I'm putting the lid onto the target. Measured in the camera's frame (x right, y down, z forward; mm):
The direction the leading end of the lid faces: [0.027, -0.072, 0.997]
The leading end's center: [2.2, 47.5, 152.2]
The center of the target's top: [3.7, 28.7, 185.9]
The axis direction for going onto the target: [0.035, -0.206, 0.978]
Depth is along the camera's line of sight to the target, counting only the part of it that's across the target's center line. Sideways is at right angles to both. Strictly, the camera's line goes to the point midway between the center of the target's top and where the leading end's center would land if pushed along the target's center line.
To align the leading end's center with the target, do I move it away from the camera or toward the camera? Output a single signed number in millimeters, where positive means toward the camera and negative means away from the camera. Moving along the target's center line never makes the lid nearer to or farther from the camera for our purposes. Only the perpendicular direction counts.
+11.5
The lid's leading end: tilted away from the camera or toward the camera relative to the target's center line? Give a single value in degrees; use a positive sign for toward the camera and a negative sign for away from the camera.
-7.7
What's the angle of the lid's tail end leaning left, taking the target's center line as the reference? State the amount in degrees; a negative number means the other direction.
-0.1
